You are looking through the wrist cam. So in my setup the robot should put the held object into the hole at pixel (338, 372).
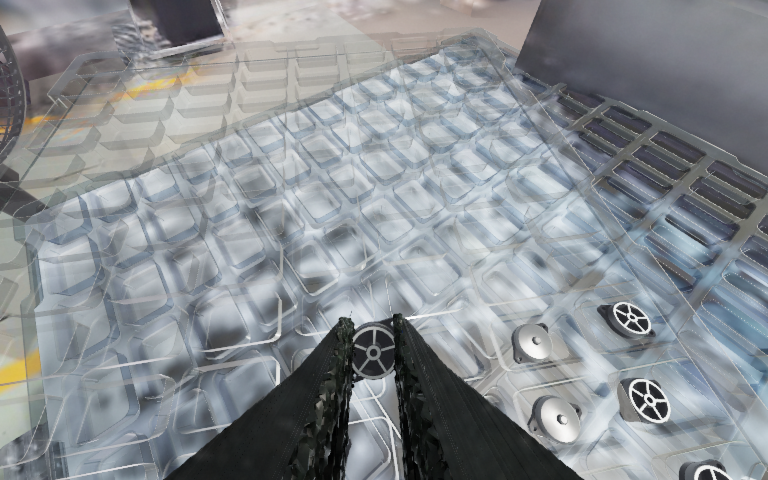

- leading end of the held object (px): (373, 347)
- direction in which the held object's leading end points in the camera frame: [-0.02, 0.14, 0.99]
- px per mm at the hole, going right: 2.1
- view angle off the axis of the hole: 9°
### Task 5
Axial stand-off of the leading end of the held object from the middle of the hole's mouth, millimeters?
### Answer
Hard to tell when looking along the axis: probably 30 to 45 mm. A look from the side would settle it.
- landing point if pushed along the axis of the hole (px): (375, 359)
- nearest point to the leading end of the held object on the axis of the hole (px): (326, 364)
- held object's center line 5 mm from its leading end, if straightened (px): (373, 345)
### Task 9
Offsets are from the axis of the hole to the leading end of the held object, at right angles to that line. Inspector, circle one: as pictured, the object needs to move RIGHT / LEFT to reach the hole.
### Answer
Left
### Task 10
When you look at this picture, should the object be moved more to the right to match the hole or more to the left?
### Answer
left
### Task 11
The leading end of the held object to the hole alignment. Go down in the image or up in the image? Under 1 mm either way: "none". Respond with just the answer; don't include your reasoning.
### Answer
down
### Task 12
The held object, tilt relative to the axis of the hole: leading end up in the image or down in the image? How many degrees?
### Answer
up, 23°
